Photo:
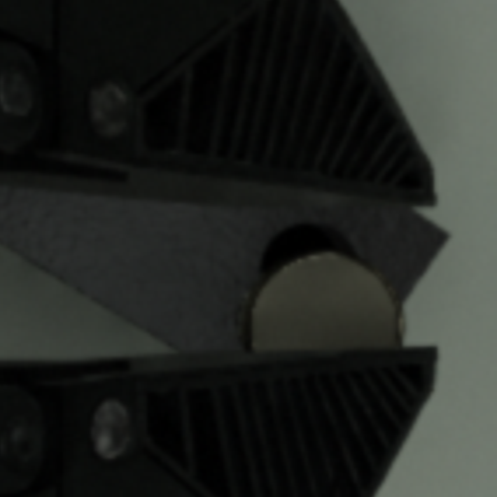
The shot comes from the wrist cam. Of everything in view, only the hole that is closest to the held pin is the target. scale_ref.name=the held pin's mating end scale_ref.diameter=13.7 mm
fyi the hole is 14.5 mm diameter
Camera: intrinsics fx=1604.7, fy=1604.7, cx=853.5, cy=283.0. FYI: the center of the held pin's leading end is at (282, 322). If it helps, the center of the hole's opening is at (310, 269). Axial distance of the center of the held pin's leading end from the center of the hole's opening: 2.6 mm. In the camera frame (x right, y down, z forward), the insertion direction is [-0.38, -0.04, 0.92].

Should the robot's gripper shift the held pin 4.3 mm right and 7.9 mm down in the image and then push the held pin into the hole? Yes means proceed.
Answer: No. That move goes the wrong way. Swing the held pin's back end 3° down in the image, pivoting on its leading end. Move the held pin 4.3 mm right and 7.9 mm up in the image. Then guide it straight in.
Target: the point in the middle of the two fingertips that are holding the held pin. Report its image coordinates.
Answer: (340, 325)
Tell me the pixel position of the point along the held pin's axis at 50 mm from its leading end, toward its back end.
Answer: (314, 325)
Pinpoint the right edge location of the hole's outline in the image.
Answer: (359, 268)
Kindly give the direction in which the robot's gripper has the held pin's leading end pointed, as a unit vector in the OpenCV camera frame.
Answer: [-0.40, 0.02, 0.91]
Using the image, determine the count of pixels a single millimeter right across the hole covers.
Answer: 6.8
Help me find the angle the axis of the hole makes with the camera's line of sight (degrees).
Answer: 4°
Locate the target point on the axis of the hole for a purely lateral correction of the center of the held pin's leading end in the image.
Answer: (311, 270)
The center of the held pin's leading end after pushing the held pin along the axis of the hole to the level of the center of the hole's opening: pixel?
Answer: (281, 321)
